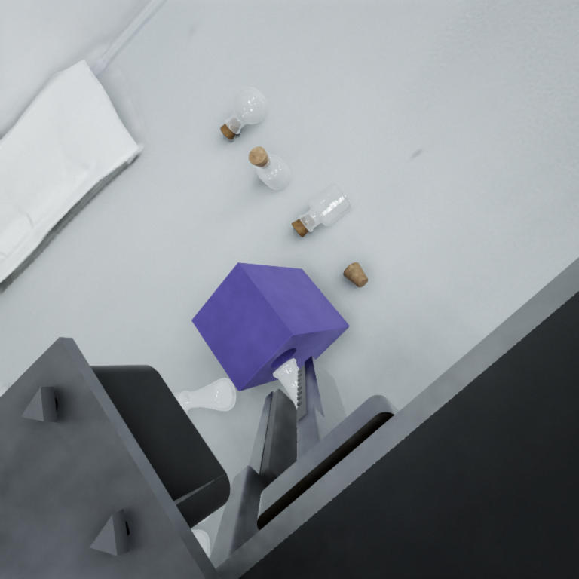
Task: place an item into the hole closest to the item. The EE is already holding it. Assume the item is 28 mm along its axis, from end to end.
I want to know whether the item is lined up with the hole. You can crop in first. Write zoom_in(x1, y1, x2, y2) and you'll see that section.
zoom_in(230, 310, 330, 410)
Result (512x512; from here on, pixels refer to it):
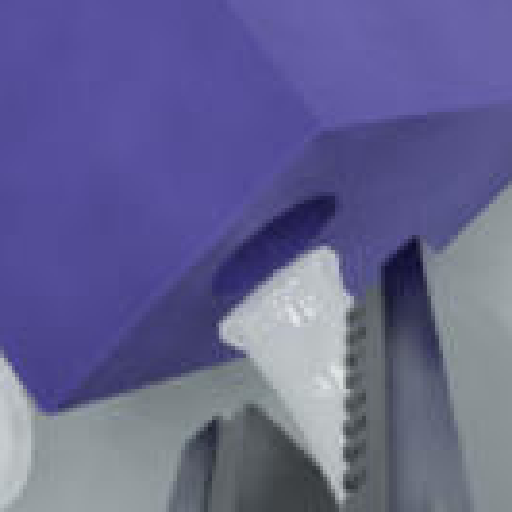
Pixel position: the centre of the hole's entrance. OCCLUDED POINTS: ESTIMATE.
(273, 245)
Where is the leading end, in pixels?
(271, 285)
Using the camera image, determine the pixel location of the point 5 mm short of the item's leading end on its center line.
(311, 340)
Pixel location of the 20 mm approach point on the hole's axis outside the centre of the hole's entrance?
(431, 460)
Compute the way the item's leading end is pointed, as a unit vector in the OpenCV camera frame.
[-0.60, -0.76, 0.26]
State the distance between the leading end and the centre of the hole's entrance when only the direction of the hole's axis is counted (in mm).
3
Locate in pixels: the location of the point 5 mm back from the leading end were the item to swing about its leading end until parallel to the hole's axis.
(310, 339)
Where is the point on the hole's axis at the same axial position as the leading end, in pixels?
(298, 279)
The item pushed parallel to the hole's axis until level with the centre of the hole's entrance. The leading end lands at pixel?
(246, 251)
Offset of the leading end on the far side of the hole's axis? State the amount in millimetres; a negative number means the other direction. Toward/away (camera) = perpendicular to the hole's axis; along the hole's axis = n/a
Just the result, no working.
-3
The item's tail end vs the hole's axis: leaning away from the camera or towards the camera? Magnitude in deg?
7° away
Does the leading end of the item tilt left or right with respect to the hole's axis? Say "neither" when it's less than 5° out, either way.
neither
